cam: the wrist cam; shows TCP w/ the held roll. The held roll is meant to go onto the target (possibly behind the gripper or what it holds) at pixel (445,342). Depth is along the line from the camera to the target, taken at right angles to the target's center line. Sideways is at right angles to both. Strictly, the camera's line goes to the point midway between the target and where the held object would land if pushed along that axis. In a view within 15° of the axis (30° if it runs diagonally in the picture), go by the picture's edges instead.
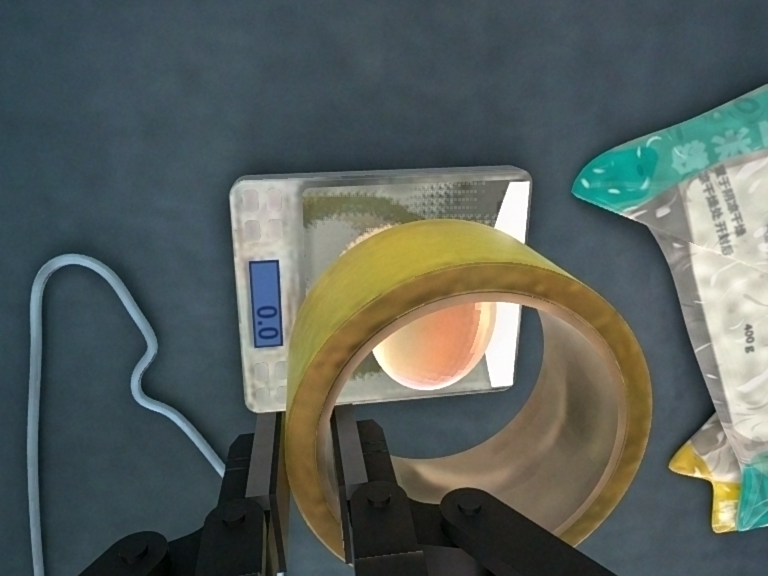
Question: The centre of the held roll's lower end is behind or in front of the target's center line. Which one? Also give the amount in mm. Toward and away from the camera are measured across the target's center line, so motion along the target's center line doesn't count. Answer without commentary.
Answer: 2.0 mm behind
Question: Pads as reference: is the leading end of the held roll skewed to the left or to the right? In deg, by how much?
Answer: 0°
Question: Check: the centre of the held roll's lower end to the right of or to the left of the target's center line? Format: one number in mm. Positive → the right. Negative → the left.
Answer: -6.7
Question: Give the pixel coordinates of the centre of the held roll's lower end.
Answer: (433, 360)
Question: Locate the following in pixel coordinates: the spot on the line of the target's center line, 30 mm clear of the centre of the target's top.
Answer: (469, 381)
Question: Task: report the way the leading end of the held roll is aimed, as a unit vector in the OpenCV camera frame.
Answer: [-0.14, -0.31, 0.94]
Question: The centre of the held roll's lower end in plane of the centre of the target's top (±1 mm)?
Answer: No
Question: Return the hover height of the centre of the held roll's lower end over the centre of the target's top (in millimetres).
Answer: 3.7
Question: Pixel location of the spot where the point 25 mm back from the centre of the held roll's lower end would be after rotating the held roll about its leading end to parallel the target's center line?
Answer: (451, 394)
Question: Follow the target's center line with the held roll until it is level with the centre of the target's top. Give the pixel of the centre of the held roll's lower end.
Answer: (431, 356)
